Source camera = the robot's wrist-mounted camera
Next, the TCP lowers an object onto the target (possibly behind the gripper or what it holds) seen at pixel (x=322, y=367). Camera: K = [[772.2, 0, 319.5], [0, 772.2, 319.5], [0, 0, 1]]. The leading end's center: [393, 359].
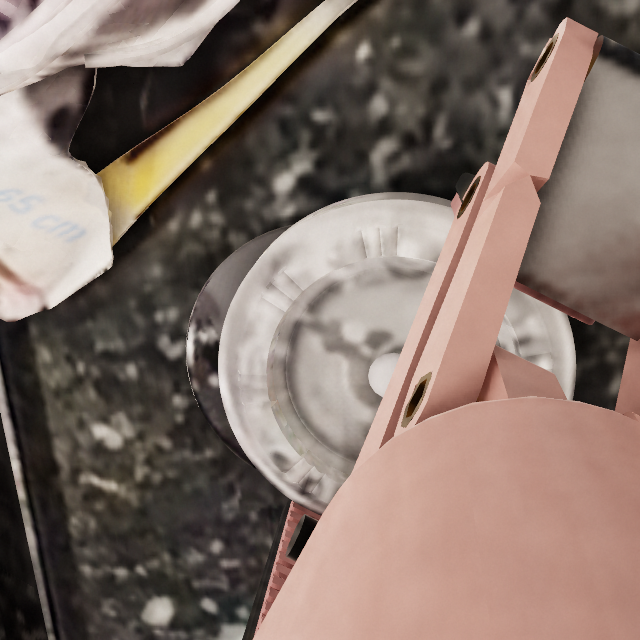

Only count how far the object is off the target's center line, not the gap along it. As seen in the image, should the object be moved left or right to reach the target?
Left
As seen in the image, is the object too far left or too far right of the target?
Too far right
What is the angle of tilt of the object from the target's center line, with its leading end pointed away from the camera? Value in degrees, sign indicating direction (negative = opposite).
+1
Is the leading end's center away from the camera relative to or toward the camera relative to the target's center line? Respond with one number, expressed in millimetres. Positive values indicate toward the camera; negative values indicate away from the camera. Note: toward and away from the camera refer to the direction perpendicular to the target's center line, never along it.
+8.9
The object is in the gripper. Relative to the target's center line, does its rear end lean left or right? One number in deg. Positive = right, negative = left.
+3
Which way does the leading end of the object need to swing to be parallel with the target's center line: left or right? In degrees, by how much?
right, 3 degrees
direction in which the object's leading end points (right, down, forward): [0.09, -0.30, 0.95]
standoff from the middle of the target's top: 4.6 mm
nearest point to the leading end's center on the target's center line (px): [319, 374]
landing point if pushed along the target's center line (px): [394, 352]
